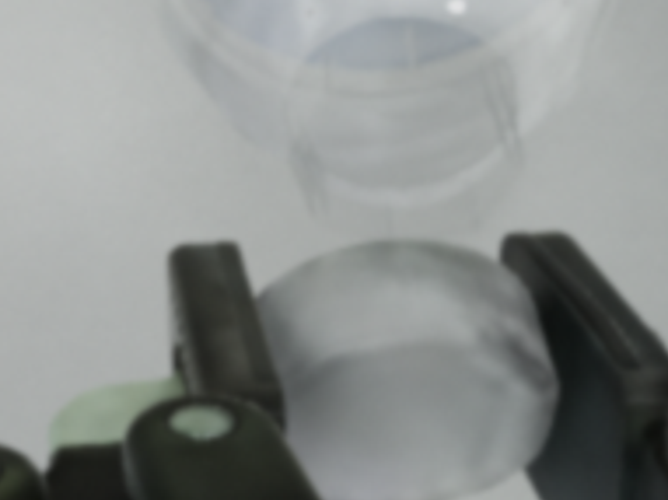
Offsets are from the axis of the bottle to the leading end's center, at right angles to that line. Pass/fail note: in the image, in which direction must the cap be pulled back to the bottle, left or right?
Right
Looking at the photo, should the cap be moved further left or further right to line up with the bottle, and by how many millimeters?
Further right, 4 mm
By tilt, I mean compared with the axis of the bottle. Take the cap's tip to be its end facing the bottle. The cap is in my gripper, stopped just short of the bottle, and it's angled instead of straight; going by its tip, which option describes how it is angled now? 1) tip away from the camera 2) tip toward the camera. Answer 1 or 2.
2
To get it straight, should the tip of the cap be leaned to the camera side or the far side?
Lean it 12° to the far side.
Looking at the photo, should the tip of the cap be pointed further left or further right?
It should be pointed further right.
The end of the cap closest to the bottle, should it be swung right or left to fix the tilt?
It should be swung right.
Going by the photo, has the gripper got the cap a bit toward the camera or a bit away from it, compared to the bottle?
A bit away from the camera, 8 mm.
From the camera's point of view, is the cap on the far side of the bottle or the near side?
The far side
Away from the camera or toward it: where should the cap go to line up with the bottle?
Toward it
